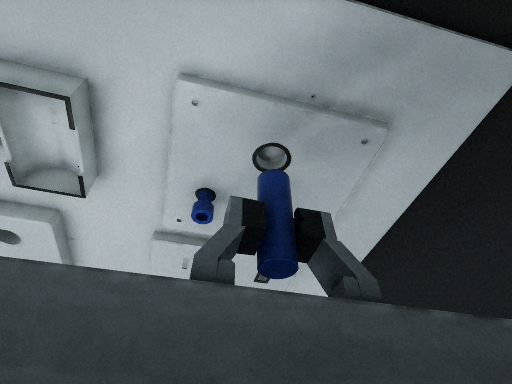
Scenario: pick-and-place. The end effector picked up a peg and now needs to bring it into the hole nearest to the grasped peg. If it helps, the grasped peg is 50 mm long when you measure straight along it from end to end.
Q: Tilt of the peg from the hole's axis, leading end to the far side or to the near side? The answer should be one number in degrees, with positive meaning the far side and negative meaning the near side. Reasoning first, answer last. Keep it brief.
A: Leading end at [273, 180]
30 mm back along its center line: [275, 229]
If it were straight, that would be at [275, 227]
The difference has a component of 2.2 px to the far side
At about 1.48 px/mm, that's 2.2 / 1.48 = 1.5 mm
Its rear end leans asin(1.5 / 30) = 3° that way, so its leading end points to the near side
Answer: -3
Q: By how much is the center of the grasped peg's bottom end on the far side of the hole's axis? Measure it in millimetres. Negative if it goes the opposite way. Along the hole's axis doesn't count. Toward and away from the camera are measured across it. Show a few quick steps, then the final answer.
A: Leading end at [273, 180], hole at [271, 158]
Gap along the axis ≈ 23.4 mm
Pushed straight in, it lands at [272, 151]
Its miss has a component of 7.1 px to the near side
Scale that way ≈ 1.44 px/mm
Offset = 7.1 / 1.44 = 4.9 mm
Answer: -4.9
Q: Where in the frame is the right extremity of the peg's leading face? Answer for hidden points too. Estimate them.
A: [289, 179]
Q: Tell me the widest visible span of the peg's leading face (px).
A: 33 px
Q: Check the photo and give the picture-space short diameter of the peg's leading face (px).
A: 23 px
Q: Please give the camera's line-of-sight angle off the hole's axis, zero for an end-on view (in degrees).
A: 38 degrees
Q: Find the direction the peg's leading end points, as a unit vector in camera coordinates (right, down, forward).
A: [0.00, -0.73, 0.68]
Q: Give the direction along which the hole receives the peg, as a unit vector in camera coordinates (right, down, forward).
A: [0.01, -0.70, 0.72]
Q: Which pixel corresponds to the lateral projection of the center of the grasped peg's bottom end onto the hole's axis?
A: [272, 187]
